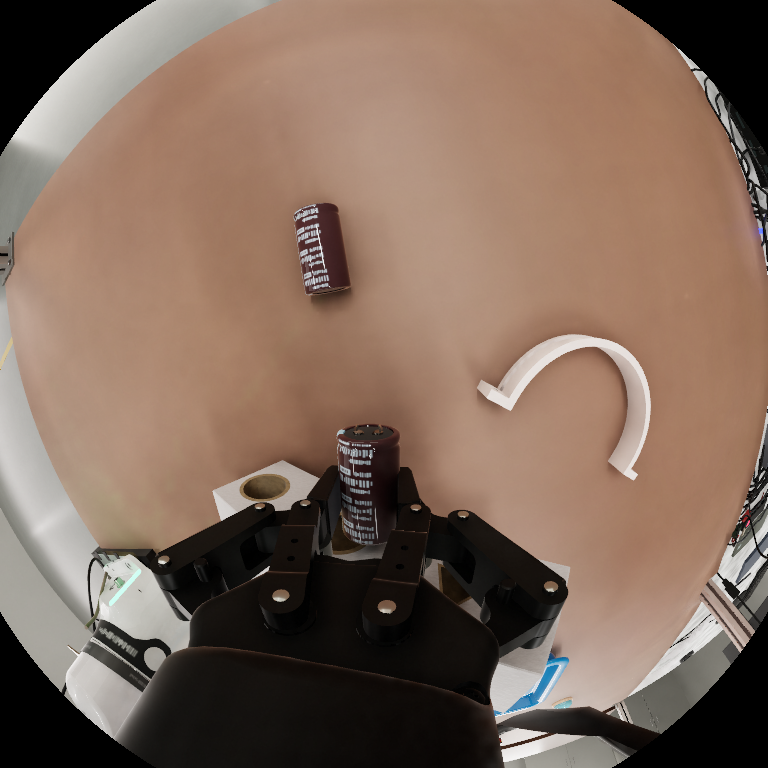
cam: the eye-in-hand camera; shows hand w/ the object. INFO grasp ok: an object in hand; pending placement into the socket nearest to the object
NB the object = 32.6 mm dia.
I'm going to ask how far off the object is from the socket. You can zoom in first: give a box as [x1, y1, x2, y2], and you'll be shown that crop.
[270, 390, 490, 610]
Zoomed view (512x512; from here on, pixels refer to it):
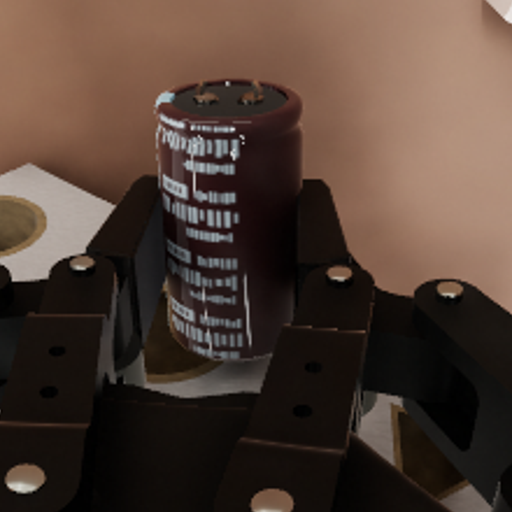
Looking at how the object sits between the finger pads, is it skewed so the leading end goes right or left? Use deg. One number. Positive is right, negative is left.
0
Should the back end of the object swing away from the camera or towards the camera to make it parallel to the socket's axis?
Towards
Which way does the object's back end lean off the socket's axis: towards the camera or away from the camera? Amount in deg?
Away, 5°
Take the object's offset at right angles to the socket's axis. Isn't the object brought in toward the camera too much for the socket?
Yes
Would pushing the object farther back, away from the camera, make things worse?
No
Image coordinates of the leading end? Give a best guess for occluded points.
(235, 324)
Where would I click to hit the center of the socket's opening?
(162, 330)
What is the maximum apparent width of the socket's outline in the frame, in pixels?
130 px
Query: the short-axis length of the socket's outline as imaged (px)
83 px
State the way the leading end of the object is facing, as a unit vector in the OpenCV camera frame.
[0.01, 0.99, 0.15]
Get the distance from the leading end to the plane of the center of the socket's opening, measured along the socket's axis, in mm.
6.5 mm
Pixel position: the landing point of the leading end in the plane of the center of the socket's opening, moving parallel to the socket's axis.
(235, 343)
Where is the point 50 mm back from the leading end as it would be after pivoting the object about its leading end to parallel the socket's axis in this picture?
(232, 150)
